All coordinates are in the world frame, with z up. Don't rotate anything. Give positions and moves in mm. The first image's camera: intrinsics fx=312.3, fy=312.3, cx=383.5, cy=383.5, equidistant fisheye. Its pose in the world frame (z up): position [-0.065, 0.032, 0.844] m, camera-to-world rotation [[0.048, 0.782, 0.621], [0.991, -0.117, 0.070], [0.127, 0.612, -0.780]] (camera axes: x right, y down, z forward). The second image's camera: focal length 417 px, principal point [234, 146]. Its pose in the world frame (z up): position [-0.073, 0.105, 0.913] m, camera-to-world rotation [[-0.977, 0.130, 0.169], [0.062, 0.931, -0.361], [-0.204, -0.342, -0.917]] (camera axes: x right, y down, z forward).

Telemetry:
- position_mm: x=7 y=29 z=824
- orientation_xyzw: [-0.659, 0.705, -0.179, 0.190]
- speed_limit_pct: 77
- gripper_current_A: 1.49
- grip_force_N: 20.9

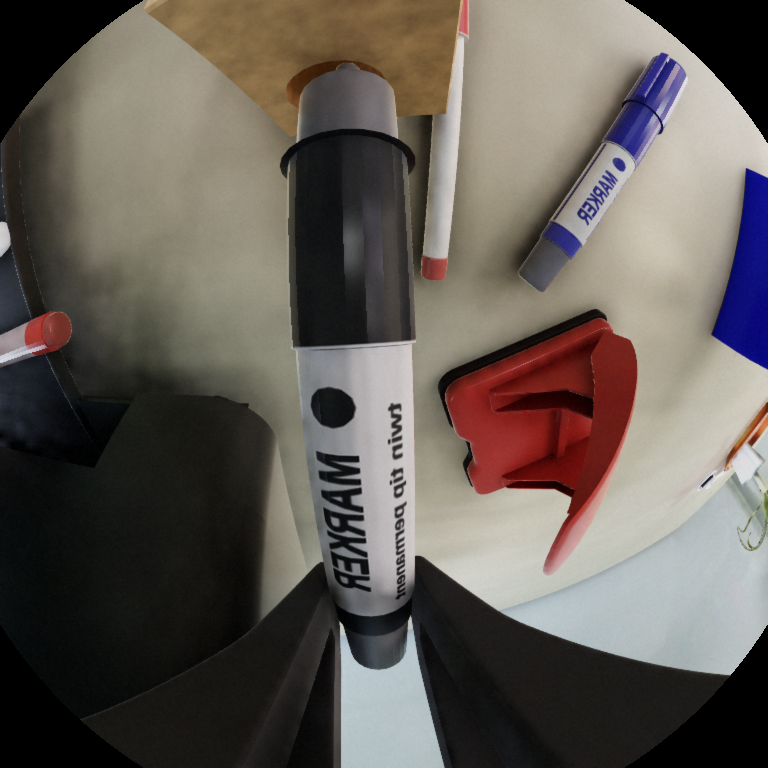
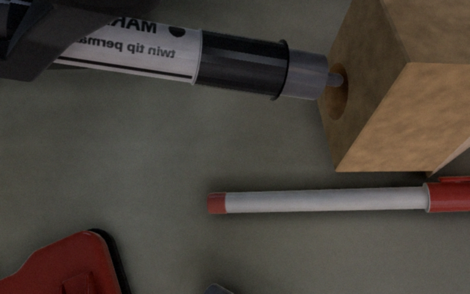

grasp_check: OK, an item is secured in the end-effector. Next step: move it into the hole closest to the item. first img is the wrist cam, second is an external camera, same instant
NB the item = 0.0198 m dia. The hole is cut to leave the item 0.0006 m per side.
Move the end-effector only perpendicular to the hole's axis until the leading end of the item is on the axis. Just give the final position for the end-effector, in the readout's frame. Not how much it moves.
x=11 y=27 z=813
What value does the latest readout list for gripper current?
1.49 A
